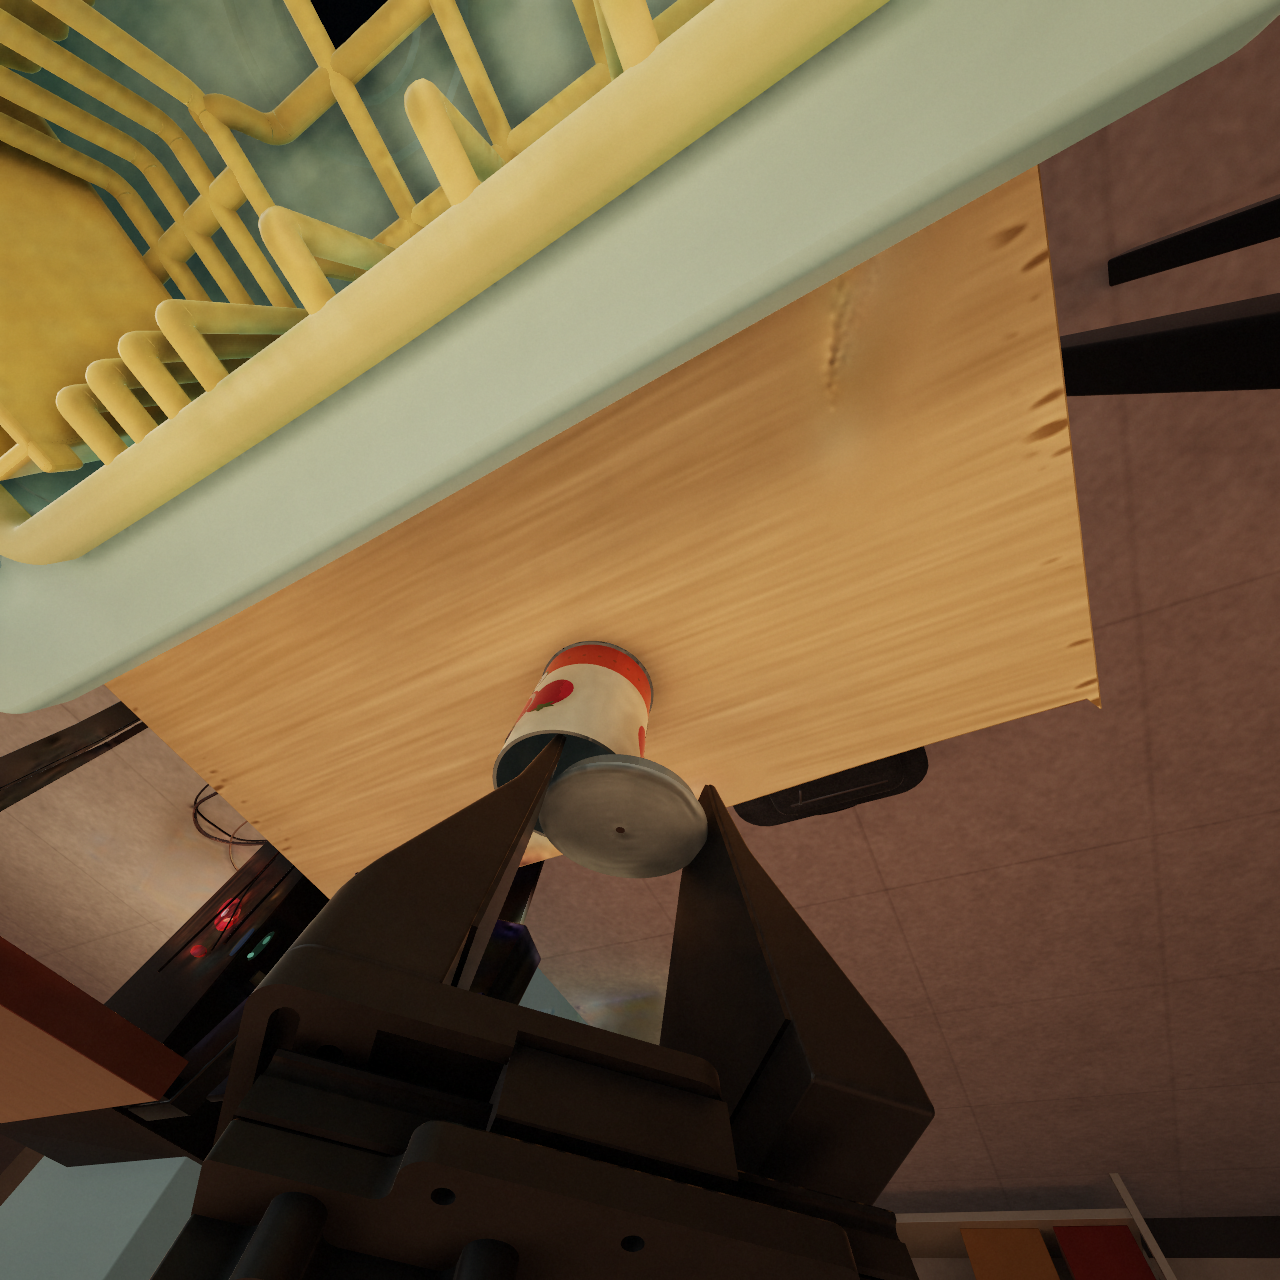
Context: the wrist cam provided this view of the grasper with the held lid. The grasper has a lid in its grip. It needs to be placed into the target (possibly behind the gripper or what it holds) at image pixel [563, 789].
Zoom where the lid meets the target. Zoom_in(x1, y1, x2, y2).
zoom_in(450, 520, 890, 960)
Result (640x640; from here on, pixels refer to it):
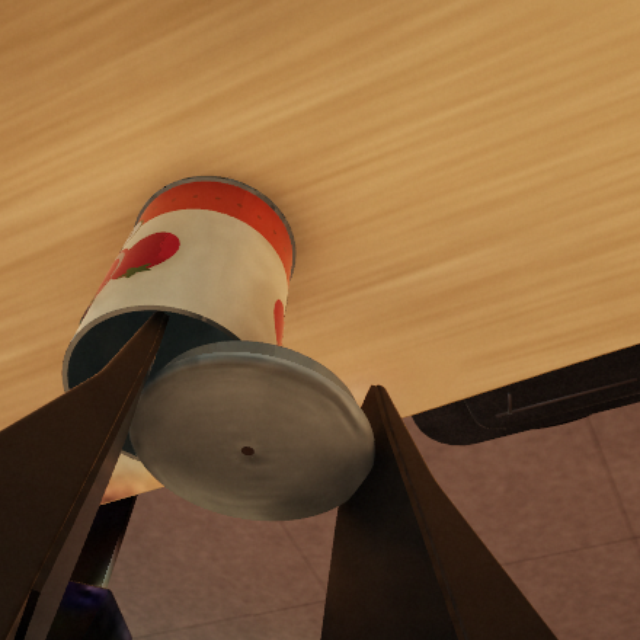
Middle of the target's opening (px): [165, 392]
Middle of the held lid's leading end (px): [254, 417]
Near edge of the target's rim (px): [182, 313]
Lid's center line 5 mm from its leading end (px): [250, 438]
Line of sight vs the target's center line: 46°
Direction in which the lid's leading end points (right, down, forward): [0.12, -0.52, 0.84]
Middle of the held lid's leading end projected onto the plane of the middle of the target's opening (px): [259, 388]
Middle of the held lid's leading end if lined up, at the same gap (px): [156, 420]
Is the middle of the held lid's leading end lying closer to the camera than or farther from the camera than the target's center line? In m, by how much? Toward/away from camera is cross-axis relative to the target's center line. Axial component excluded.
0.0072 m closer
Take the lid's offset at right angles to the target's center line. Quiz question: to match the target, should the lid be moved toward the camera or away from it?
Away from it
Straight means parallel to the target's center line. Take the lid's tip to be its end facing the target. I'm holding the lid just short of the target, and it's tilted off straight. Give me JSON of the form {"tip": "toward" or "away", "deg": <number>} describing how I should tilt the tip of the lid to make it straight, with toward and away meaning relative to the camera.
{"tip": "away", "deg": 6}
